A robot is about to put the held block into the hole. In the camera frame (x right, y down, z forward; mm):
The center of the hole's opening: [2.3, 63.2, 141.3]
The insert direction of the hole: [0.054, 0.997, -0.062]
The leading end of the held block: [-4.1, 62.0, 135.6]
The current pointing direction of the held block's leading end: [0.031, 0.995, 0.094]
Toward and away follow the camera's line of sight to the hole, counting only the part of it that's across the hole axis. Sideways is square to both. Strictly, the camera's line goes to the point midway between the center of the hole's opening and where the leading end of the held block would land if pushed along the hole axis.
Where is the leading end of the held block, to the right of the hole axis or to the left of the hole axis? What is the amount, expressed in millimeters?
7 mm left
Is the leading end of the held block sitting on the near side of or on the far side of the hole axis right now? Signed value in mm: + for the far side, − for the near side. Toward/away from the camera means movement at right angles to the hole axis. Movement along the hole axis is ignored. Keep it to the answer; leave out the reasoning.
-6
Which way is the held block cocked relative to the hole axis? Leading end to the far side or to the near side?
Far side
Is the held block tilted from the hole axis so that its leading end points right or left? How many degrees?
1.0° left
